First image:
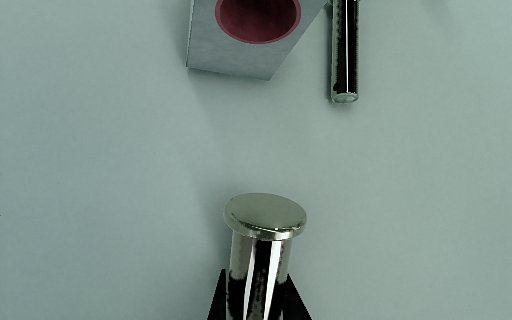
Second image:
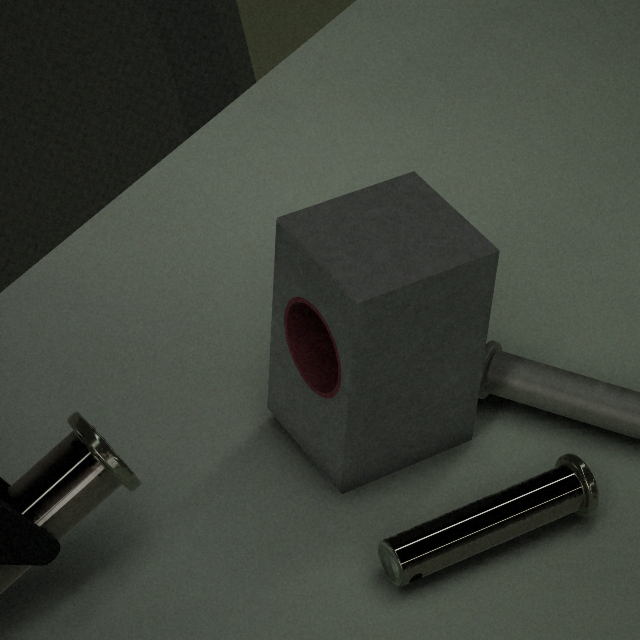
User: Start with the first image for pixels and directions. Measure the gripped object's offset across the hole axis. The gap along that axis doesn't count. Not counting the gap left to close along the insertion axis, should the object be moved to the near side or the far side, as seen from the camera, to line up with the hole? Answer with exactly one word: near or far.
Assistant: near
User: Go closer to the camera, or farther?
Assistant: Closer.
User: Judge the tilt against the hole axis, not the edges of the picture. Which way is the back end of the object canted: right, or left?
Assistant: It's canted left.
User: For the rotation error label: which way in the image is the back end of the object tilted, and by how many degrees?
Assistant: Left, 6°
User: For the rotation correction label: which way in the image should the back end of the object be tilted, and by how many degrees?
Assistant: Right, 6°
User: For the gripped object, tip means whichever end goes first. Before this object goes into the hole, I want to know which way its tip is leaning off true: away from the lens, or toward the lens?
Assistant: Toward the lens
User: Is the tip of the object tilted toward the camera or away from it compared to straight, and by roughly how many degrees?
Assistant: Toward the camera, 28°
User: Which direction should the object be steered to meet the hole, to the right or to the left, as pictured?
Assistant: It should be steered to the left.
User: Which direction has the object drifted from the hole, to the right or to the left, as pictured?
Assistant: It has drifted to the right.
